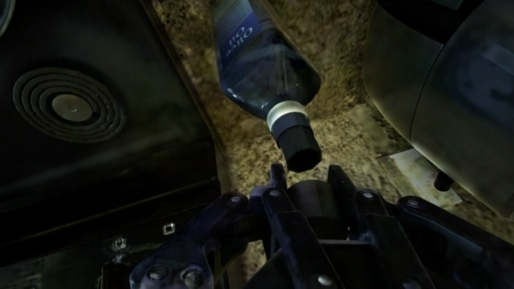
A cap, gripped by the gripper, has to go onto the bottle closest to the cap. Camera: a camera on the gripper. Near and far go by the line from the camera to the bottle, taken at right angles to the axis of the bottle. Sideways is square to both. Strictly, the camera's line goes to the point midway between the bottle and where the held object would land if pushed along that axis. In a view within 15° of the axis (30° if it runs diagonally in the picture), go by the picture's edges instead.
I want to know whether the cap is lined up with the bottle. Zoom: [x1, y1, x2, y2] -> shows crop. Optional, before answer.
[240, 120, 390, 270]
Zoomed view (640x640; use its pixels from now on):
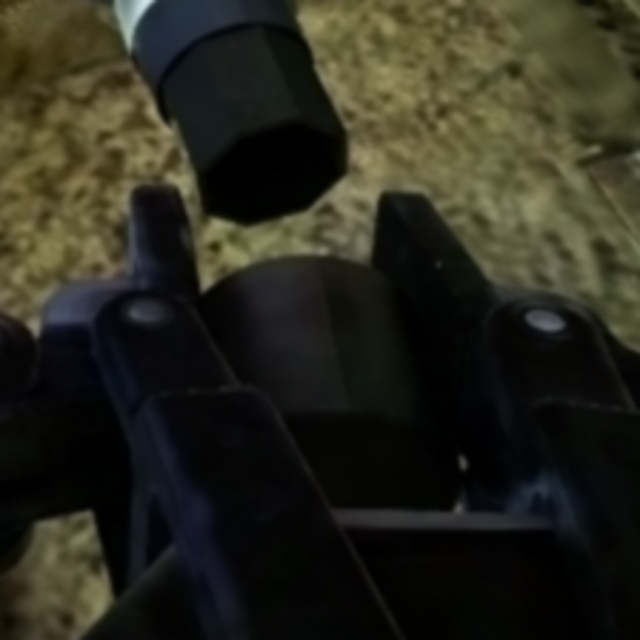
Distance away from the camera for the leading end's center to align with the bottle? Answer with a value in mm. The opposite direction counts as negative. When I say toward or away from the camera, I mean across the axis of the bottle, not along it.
7.0
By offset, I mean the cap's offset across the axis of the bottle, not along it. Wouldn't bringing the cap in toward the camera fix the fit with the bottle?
No
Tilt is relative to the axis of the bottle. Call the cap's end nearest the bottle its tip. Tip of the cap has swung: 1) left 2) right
2
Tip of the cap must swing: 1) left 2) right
1
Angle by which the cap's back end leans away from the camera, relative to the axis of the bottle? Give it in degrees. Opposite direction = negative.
-14
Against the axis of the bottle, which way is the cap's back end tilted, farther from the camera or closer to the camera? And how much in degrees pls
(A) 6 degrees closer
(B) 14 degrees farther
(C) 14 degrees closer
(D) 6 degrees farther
C
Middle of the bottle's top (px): (272, 174)
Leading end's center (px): (297, 339)
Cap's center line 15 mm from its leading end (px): (313, 428)
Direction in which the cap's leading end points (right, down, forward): [0.03, -0.58, 0.82]
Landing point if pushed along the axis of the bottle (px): (228, 162)
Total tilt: 16 degrees
